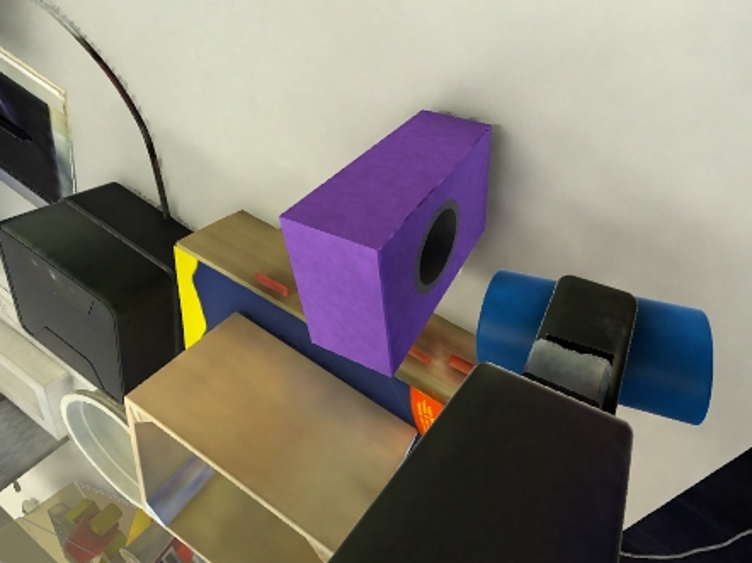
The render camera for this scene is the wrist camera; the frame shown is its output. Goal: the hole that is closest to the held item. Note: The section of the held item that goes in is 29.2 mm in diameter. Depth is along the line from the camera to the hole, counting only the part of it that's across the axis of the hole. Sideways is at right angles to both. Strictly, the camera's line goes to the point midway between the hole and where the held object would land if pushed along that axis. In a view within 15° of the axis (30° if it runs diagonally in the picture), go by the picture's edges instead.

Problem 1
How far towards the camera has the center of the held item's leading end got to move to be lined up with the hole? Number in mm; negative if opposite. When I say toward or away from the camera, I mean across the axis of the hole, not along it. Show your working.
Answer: Leading end at (490,315), hole at (439,246)
Gap along the axis ≈ 32.8 mm
Pushed straight in, it lands at (399,282)
Its miss has a component of 24.6 px towards the camera
Scale that way ≈ 1.0 px/mm
Offset = 24.6 / 1.0 = 24.6 mm
Answer: -24.6
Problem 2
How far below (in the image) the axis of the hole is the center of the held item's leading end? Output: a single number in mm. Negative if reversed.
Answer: +16.5
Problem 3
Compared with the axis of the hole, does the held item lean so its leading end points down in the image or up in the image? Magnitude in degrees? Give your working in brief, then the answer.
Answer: Leading end at (490,315)
50 mm back along its center line: (660,356)
If it were straight, that would be at (656,376)
The difference has a component of 20.6 px up in the image
At about 3.83 px/mm, that's 20.6 / 3.83 = 5.4 mm
Its tail end leans asin(5.4 / 50) = 6° that way, so its leading end points down in the image
Answer: down, 6°
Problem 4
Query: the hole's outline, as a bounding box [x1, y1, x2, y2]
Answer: [419, 208, 456, 285]
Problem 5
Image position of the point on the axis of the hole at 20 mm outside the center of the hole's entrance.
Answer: (485,261)
